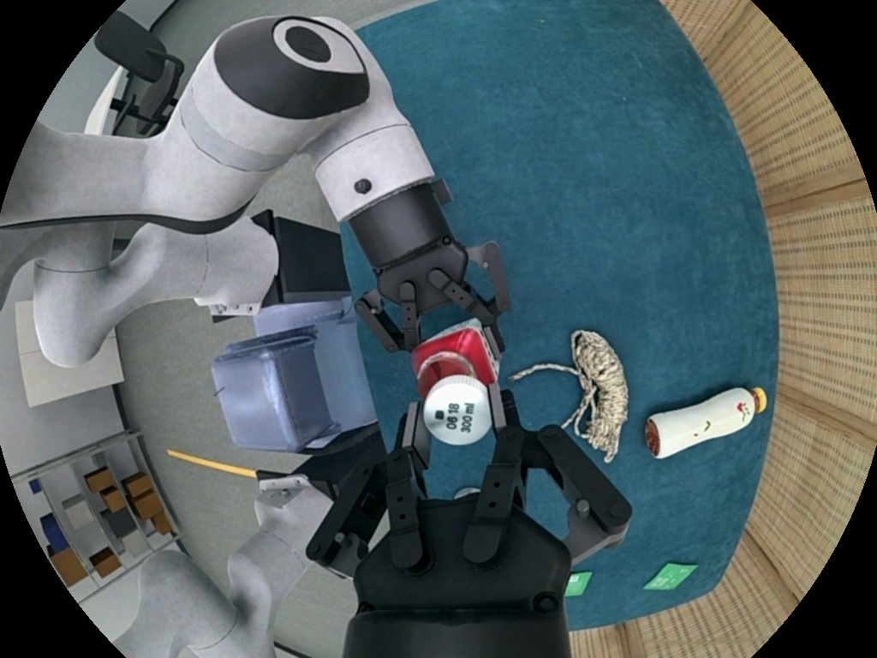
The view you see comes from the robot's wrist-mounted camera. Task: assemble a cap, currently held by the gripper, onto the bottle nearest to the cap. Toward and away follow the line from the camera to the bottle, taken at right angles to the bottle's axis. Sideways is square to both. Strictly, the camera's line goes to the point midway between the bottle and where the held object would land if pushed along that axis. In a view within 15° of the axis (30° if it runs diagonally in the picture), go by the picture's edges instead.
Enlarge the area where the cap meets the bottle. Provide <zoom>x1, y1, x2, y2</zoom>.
<zoom>330, 300, 510, 480</zoom>
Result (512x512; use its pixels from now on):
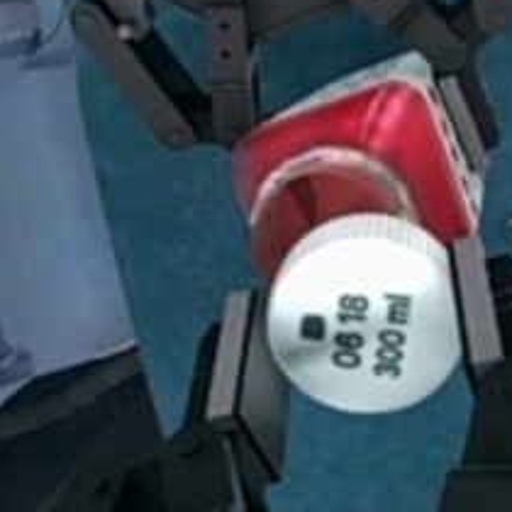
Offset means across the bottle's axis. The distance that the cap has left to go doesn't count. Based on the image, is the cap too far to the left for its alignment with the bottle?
No
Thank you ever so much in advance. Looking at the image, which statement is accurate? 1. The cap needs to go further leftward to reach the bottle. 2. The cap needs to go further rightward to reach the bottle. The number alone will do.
1
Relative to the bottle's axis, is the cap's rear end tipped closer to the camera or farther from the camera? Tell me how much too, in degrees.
farther, 2°
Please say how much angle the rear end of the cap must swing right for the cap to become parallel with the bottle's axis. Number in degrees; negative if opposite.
-7
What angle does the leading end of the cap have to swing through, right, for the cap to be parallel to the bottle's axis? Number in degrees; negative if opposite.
7
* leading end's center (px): (370, 296)
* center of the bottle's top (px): (333, 230)
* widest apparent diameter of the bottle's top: 171 px
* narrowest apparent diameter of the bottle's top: 159 px
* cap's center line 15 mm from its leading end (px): (365, 327)
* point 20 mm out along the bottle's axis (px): (315, 253)
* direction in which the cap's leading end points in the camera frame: [0.14, -0.21, 0.97]
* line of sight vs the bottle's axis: 20°
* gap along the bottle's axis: 29.2 mm
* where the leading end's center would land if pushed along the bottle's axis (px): (389, 255)
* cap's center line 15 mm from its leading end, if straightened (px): (358, 321)
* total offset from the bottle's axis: 15.5 mm
